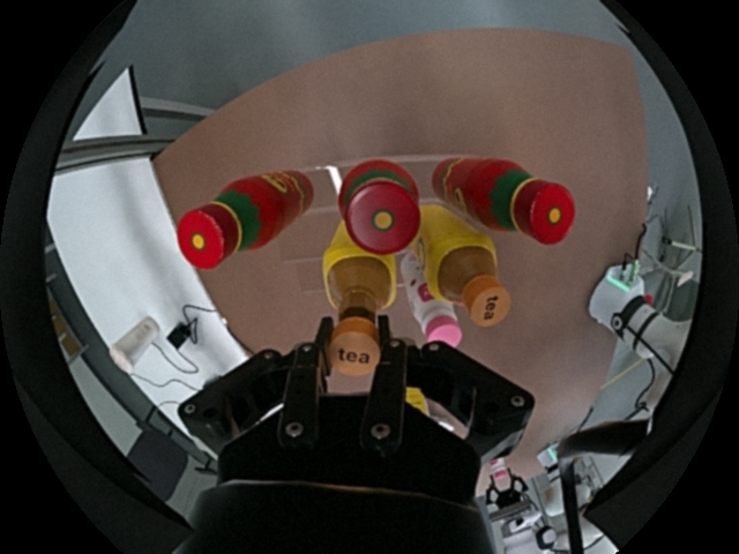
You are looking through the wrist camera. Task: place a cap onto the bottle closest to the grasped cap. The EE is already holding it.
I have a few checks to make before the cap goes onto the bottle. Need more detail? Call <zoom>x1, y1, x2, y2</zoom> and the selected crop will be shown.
<zoom>300, 290, 420, 410</zoom>
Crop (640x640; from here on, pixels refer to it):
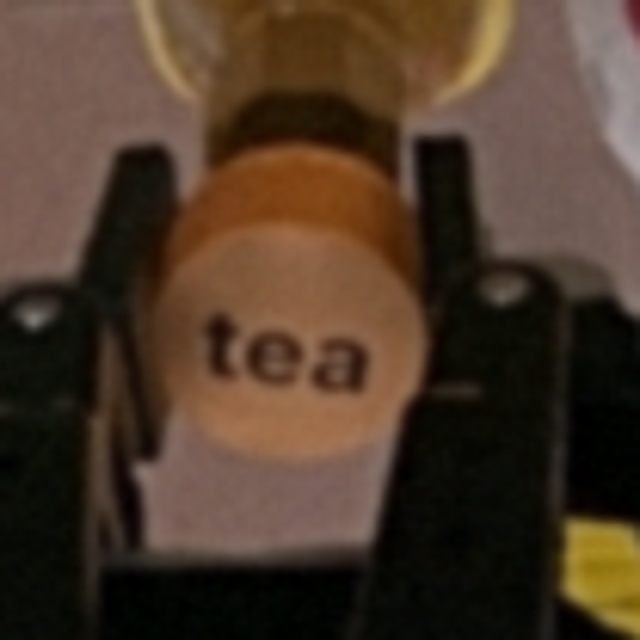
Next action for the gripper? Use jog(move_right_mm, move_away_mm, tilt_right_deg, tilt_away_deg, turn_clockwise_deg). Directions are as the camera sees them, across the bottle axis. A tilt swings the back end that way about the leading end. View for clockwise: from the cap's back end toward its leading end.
jog(-0.3, -8.6, 1, 10, 0)
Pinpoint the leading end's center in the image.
(299, 256)
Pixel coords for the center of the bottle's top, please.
(303, 163)
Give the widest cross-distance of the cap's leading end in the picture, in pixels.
257
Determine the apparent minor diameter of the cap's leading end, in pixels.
220
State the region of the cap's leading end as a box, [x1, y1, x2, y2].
[172, 140, 428, 362]
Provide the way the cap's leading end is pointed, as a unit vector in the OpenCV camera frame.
[0.01, -0.28, 0.96]
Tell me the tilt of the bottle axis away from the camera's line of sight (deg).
35.5
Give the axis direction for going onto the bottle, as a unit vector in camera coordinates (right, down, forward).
[0.00, -0.43, 0.90]
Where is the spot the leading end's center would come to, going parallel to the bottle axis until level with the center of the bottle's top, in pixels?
(302, 219)
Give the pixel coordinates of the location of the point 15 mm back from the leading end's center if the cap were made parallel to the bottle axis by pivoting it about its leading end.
(293, 340)
